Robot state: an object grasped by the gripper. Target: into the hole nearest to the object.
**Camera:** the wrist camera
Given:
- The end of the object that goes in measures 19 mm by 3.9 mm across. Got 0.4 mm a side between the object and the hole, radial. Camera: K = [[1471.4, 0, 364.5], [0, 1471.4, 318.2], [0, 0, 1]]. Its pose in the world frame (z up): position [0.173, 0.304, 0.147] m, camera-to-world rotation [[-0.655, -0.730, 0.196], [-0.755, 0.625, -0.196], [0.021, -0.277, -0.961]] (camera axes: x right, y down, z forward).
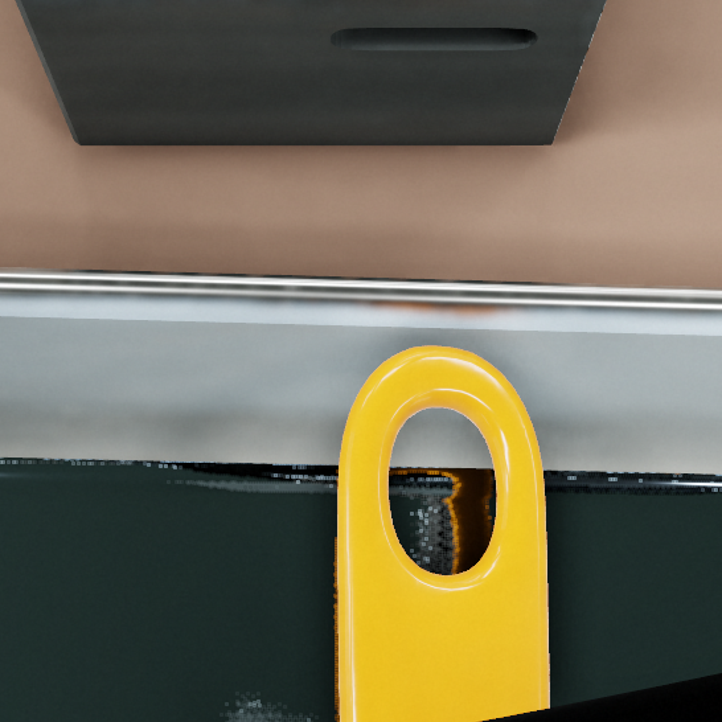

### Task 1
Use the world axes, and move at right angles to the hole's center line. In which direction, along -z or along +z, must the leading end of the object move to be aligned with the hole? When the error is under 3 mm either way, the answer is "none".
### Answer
none
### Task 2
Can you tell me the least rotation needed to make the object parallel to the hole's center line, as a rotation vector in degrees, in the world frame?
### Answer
[-1, -1, 1]
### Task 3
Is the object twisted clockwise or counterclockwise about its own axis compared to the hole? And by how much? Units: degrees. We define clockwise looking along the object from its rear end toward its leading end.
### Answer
Clockwise, 17°
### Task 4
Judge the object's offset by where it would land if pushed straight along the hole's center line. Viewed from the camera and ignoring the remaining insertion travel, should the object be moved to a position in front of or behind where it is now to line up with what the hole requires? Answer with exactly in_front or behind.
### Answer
behind
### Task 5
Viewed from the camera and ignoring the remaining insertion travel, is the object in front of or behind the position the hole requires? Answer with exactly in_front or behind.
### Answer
in_front
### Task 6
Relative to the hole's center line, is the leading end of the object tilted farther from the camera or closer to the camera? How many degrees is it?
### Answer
Farther, 1°
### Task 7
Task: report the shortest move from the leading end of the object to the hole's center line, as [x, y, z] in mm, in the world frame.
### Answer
[-0.1, -0.1, -0.8]
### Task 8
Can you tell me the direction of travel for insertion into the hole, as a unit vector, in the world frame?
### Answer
[0.76, -0.65, 0.00]
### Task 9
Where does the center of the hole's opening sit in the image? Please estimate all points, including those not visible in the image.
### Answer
[433, 39]
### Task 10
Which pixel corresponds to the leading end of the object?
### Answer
[441, 346]
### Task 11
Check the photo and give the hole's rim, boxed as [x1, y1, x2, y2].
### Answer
[329, 27, 537, 50]
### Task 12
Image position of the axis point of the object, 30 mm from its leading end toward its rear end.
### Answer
[446, 693]
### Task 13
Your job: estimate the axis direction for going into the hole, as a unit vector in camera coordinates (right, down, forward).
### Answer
[-0.01, -0.96, 0.28]
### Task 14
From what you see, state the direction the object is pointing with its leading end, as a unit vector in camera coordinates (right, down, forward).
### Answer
[0.00, -0.96, 0.29]
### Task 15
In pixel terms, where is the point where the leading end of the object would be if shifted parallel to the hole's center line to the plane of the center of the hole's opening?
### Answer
[433, 35]
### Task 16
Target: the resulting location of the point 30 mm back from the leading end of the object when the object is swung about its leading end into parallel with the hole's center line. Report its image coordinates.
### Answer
[450, 693]
